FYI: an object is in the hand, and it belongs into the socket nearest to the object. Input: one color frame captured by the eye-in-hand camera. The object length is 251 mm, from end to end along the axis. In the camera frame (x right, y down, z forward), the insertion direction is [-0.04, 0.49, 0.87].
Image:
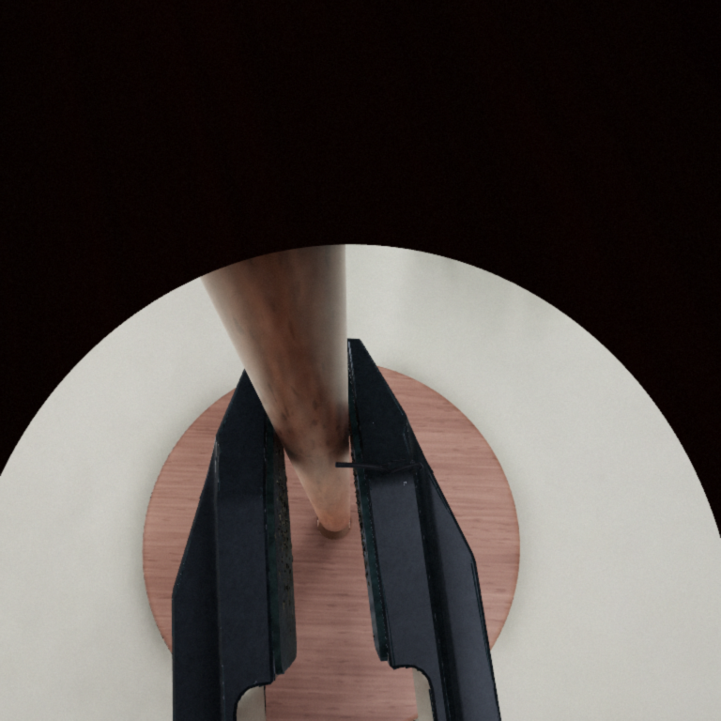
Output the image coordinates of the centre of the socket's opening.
(333, 522)

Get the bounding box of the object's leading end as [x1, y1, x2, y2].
[319, 499, 350, 531]

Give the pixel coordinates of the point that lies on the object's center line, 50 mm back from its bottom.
(330, 499)

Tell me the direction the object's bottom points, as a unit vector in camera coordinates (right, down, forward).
[-0.01, 0.33, 0.94]

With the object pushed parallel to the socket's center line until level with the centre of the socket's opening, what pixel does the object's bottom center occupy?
(334, 518)

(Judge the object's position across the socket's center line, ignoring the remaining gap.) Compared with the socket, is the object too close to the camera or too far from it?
Too far

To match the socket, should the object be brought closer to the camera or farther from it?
Closer

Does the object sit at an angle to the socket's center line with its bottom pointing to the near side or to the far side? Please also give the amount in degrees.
far side, 10.2°

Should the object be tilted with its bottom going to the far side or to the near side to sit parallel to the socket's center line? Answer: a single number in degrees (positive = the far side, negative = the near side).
-10.2
